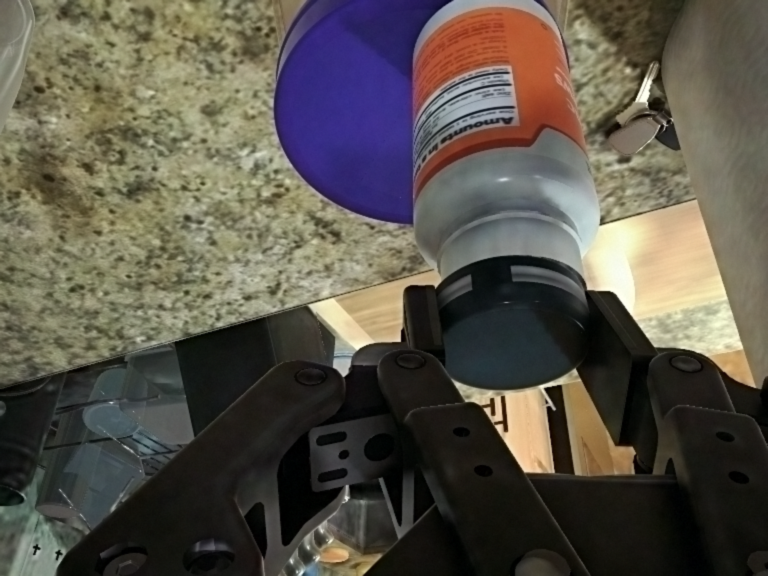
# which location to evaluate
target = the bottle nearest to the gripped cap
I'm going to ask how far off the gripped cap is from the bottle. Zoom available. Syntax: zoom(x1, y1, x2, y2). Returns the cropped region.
zoom(380, 150, 720, 490)
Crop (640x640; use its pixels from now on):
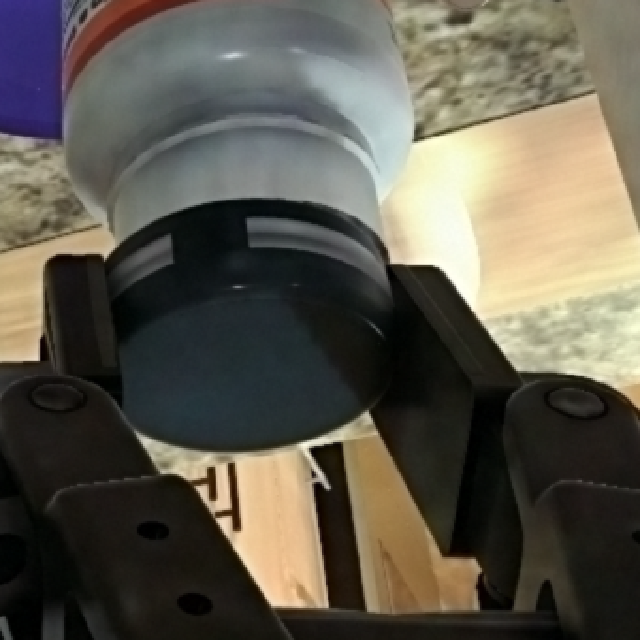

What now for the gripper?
Swing the gripped cap's rear end 2° further from the camera, pivoting on its leading end. Shift the gripped cap 2 mm to the right. Then slide it straight on.
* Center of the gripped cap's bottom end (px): (235, 292)
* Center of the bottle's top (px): (251, 283)
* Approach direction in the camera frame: [0.02, -0.80, 0.59]
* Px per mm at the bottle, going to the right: 7.6
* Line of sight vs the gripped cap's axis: 53°
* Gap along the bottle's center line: 2 mm
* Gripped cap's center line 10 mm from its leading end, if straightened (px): (242, 356)
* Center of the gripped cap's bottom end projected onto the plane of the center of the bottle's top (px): (234, 283)
